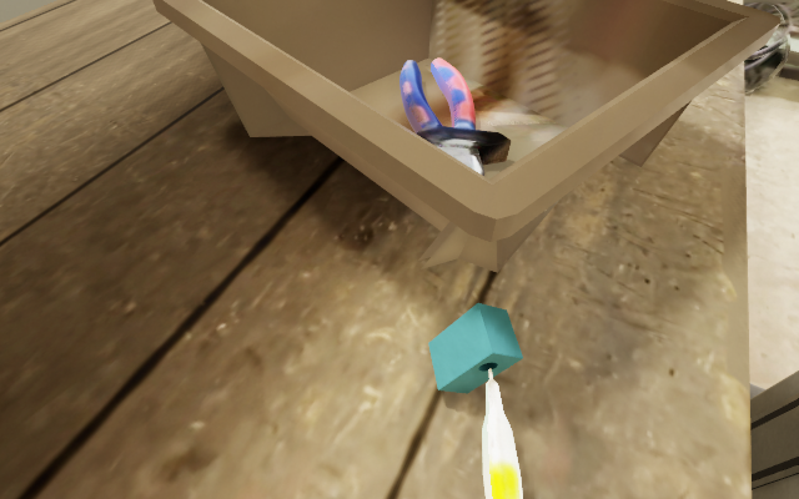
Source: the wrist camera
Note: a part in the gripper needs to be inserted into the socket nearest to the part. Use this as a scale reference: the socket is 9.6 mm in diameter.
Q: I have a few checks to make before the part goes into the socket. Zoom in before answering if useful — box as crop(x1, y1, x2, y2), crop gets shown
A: crop(420, 340, 550, 470)
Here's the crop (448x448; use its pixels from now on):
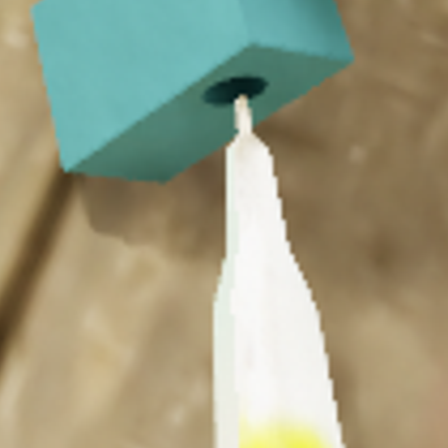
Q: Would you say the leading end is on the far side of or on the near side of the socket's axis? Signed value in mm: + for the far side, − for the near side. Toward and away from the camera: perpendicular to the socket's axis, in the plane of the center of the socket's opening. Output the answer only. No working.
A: -2
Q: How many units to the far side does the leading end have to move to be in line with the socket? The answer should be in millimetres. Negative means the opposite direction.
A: 2
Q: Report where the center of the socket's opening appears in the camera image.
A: (234, 91)
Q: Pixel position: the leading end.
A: (241, 98)
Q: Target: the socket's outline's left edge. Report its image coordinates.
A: (201, 99)
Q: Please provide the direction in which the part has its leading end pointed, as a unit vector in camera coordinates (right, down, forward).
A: [0.02, -0.78, 0.62]
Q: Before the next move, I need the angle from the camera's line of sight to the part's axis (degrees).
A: 67 deg
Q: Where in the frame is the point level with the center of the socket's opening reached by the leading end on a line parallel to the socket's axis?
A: (237, 83)
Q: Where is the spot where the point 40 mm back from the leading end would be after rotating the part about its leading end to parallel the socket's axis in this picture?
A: (326, 398)
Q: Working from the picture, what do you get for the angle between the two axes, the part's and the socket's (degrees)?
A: 9 deg
